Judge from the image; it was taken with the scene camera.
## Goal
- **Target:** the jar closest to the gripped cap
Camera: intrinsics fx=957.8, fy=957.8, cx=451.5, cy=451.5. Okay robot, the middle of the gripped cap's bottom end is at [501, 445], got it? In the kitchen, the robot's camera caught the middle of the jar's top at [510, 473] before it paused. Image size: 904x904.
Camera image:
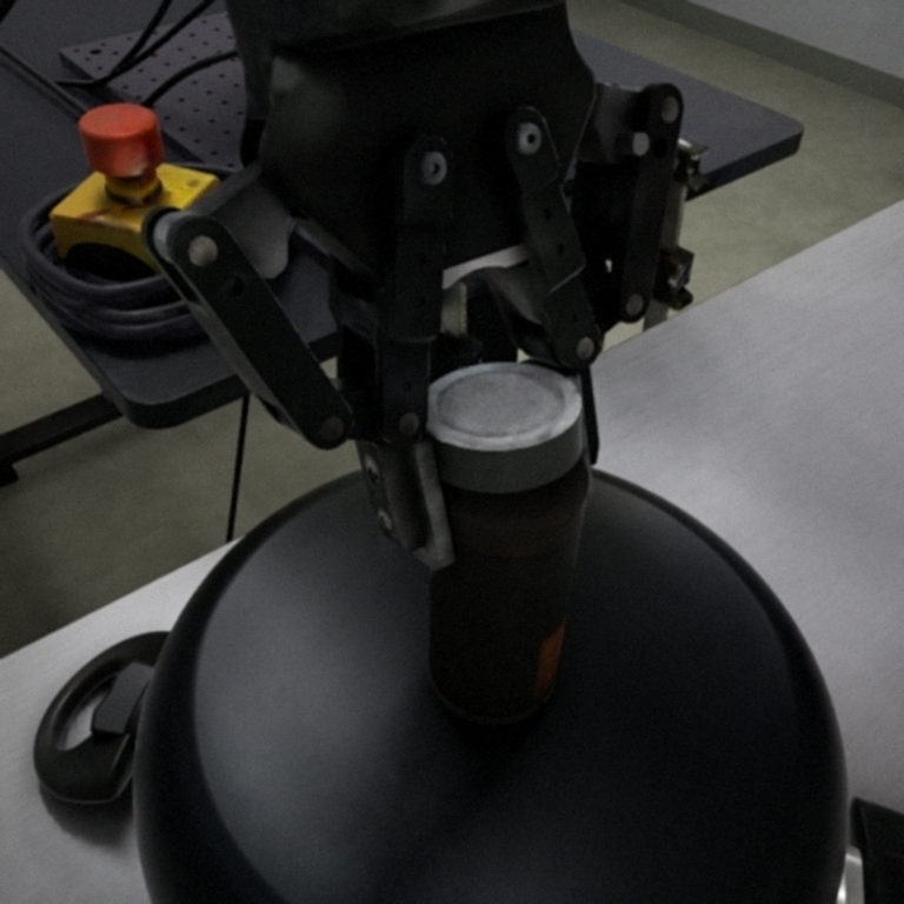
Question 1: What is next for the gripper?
Tilt the gripped cap's tail end 7° to the right and 8° toward the viewer, pivoting on its lower end. Shift the gripped cap 2.9 mm to the right and 3.0 mm toward the viewer. Then slide it straight on.
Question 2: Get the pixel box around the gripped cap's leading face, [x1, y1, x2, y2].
[422, 404, 581, 492]
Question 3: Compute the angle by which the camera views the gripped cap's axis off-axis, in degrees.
56°
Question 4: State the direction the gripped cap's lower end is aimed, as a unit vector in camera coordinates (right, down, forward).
[0.07, 0.83, 0.56]
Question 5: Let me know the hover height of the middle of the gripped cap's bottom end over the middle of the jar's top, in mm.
6.5 mm
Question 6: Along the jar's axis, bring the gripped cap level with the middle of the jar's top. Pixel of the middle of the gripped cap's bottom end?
[499, 464]
